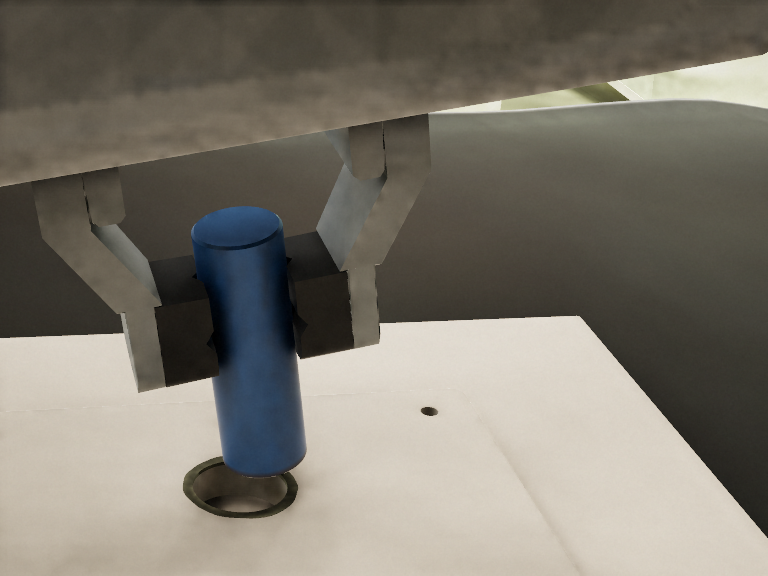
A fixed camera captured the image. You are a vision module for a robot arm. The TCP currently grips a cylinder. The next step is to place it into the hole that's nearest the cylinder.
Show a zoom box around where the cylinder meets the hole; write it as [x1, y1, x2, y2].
[20, 156, 440, 576]
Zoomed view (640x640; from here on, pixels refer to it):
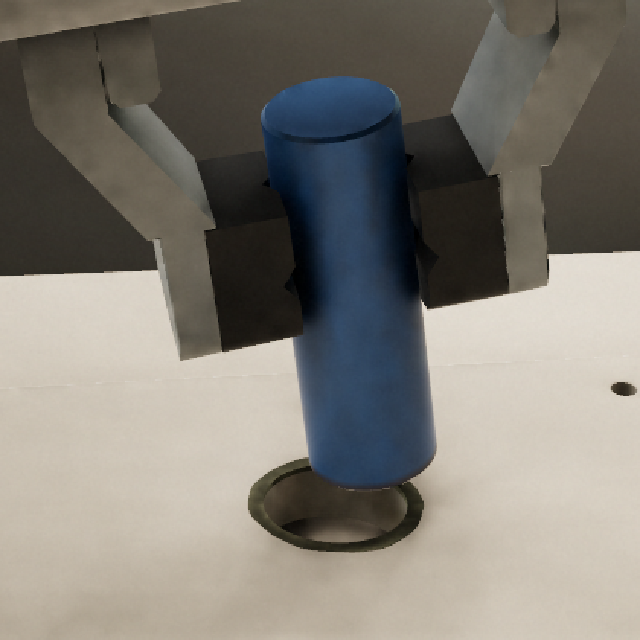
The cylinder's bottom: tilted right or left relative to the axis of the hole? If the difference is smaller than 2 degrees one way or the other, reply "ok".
Right
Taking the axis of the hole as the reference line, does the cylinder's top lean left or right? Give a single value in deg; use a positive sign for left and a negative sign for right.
9
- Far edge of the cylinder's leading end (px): (374, 417)
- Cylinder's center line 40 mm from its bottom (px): (338, 175)
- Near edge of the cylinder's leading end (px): (372, 493)
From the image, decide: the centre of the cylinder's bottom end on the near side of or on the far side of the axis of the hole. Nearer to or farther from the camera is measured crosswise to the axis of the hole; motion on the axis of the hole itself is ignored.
Far side
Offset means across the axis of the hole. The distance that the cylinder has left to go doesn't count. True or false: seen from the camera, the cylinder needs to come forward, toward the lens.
True
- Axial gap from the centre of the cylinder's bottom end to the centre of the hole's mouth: 5 mm
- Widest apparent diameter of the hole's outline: 145 px
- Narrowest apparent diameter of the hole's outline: 79 px
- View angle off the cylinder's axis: 54 degrees
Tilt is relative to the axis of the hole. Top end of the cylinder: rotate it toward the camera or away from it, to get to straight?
Away
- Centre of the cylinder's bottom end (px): (373, 454)
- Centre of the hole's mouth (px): (335, 502)
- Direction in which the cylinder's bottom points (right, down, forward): [0.06, 0.86, 0.50]
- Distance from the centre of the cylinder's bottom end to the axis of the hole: 5 mm
